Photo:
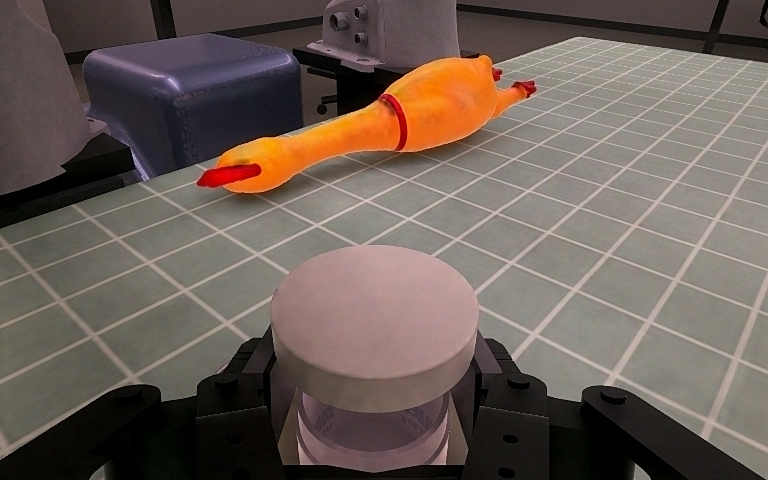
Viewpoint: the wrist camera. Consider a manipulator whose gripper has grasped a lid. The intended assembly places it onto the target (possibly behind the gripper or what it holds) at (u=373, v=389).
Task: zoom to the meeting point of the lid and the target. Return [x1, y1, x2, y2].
[220, 150, 550, 480]
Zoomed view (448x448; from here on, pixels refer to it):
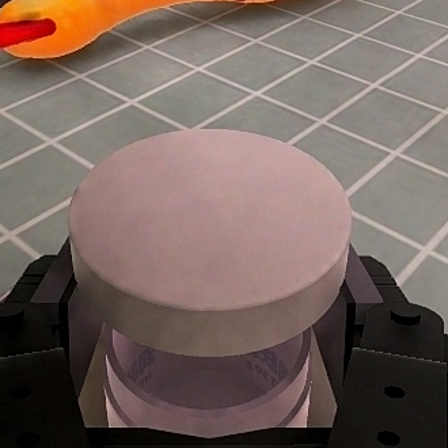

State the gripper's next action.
Move the lid 3.2 mm away from the camera. Then guide it straight on.
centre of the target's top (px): [207, 325]
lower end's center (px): [210, 248]
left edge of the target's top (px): [103, 324]
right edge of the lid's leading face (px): [344, 249]
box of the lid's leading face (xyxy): [73, 170, 344, 357]
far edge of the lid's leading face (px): [211, 169]
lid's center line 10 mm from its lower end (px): [210, 208]
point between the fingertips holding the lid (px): [208, 282]
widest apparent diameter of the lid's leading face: 272 px
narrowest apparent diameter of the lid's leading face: 187 px
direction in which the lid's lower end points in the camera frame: [-0.02, 0.85, 0.52]
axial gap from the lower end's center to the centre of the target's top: 25.3 mm
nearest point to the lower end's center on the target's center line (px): [208, 237]
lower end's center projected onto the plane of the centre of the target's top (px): [209, 336]
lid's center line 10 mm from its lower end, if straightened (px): [210, 208]
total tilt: 0°
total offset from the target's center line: 3.2 mm
